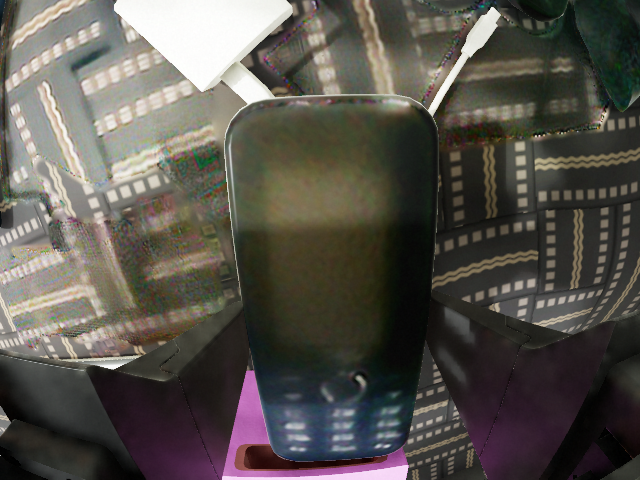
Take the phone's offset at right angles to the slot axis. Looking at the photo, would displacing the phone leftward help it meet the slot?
Yes
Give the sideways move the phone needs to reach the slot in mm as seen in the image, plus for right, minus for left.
-13 mm
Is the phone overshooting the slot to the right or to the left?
right
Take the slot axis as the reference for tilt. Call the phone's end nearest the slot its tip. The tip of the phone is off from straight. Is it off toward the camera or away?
away
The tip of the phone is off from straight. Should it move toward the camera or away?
toward
